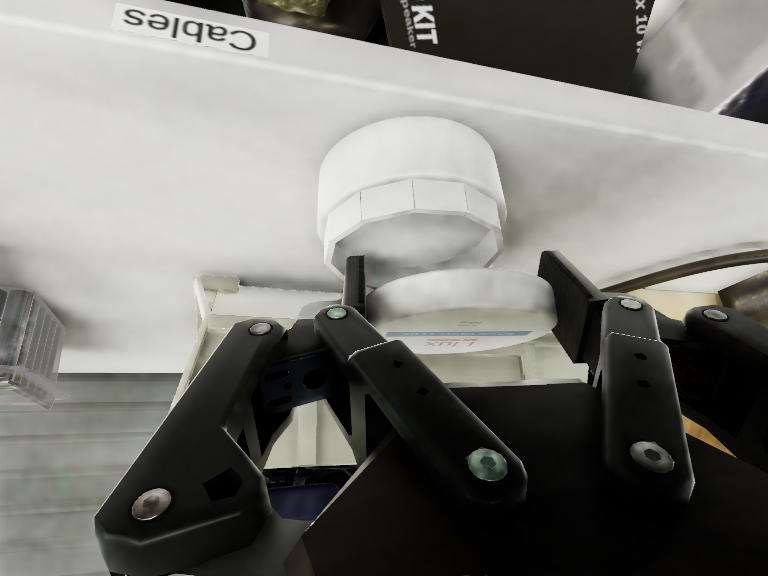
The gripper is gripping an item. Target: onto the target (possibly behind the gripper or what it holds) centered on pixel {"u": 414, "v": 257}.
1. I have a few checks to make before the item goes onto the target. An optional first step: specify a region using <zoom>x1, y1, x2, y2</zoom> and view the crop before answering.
<zoom>290, 40, 710, 460</zoom>
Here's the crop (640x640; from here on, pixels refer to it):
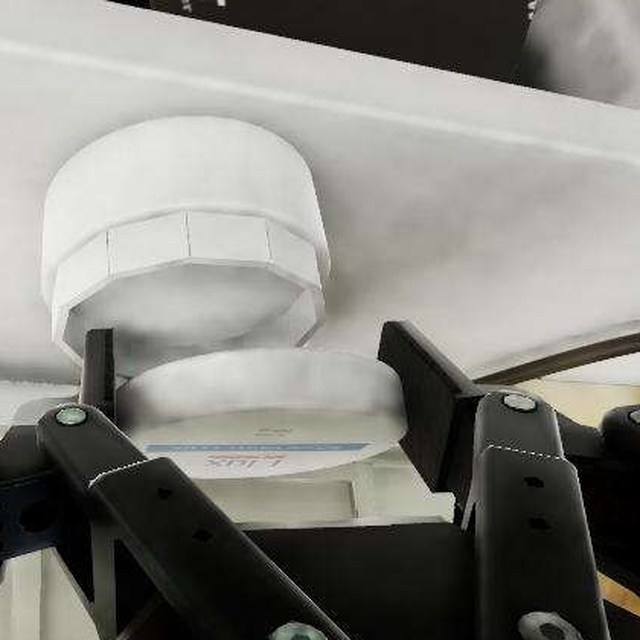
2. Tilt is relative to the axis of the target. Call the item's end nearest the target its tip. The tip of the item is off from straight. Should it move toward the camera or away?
away
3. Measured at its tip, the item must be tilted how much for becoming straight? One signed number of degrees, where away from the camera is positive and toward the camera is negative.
+3.3°
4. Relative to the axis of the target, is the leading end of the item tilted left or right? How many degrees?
1.6° right
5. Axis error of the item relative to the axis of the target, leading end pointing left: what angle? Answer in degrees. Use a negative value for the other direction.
-1.6
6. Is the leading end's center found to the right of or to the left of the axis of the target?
Right
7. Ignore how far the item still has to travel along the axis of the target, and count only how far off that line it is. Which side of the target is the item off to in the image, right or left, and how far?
Right, 11.7 mm
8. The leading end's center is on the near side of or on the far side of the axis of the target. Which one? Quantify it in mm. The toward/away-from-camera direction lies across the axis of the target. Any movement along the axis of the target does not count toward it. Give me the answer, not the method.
17.3 mm to the far side
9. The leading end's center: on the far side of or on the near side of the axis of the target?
Far side
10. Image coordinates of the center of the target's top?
(189,331)
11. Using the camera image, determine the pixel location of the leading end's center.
(250,396)
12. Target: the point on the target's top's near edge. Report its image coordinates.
(175,259)
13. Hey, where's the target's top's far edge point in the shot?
(199,381)
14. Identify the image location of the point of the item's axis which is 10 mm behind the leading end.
(254,439)
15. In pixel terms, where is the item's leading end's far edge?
(250,431)
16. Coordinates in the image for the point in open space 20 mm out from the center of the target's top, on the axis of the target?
(197,421)
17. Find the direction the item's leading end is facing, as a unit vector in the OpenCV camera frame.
[-0.04, -0.94, 0.33]
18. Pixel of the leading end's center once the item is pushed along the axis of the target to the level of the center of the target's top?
(246,357)
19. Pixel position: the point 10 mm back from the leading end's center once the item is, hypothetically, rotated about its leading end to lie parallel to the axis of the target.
(256,438)
